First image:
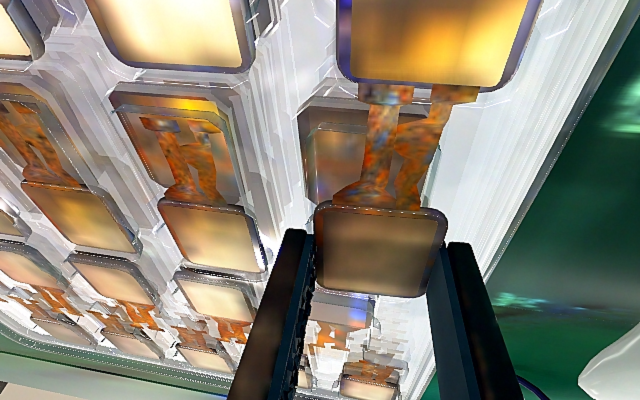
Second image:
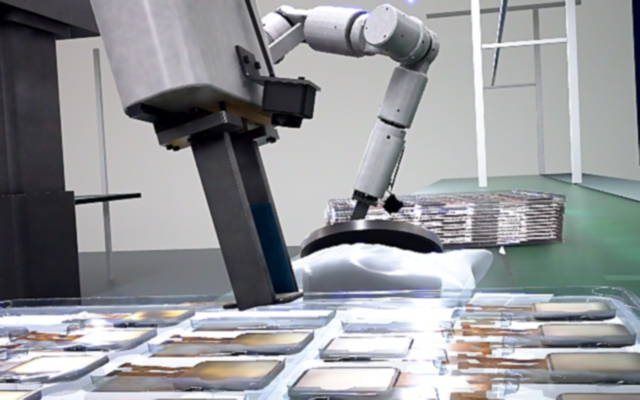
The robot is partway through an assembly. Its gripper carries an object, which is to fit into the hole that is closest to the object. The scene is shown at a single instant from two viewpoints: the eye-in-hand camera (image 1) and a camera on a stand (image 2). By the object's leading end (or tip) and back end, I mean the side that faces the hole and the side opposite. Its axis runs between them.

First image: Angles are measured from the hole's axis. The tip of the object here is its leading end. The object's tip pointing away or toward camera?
away
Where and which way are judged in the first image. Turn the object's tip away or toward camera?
toward
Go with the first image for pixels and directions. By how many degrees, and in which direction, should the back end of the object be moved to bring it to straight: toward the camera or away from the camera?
5°, away from the camera
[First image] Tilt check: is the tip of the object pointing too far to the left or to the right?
left
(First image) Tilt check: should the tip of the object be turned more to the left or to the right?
right
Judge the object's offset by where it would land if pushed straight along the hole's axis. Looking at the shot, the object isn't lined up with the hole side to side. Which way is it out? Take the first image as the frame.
Right
